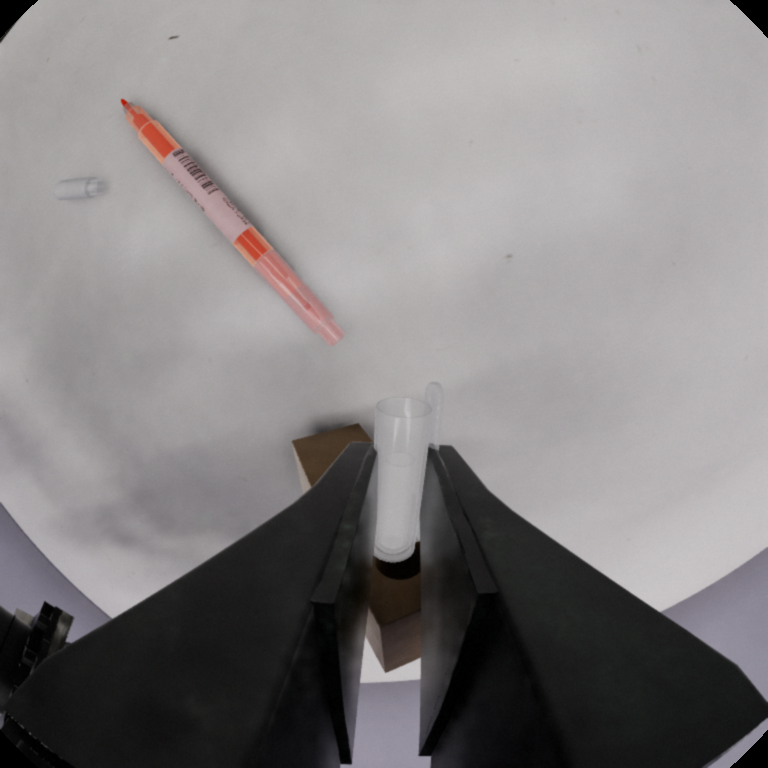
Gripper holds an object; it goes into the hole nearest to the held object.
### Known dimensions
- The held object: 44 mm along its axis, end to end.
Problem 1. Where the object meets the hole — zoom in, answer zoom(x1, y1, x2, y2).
zoom(200, 270, 550, 620)
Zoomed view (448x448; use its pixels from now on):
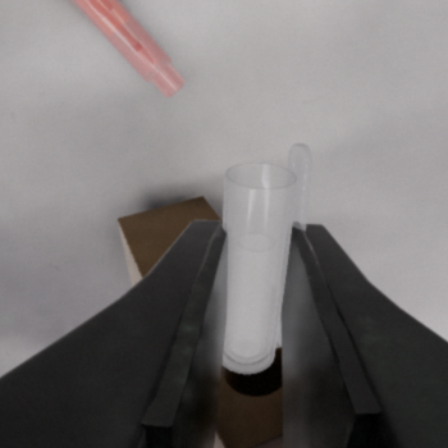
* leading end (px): [253, 352]
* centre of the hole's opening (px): [263, 365]
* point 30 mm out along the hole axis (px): [264, 265]
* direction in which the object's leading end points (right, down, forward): [-0.05, 0.95, 0.31]
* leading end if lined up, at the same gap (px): [264, 344]
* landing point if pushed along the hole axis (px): [253, 372]

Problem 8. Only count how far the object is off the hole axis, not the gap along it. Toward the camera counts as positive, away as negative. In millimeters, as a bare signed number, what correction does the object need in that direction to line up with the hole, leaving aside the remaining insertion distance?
-2.0

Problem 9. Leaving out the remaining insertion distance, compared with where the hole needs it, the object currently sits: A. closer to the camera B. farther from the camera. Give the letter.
A

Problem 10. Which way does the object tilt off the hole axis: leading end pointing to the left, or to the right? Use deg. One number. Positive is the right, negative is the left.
-4.6

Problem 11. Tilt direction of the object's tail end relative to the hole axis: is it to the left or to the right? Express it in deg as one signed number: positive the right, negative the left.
4.6

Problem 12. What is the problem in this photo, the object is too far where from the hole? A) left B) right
A

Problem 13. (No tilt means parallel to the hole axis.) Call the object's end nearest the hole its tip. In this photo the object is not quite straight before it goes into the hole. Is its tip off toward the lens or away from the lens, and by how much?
Toward the lens, 8.4°

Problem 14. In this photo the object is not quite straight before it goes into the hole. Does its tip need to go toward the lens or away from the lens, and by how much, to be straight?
Away from the lens, 8.4°
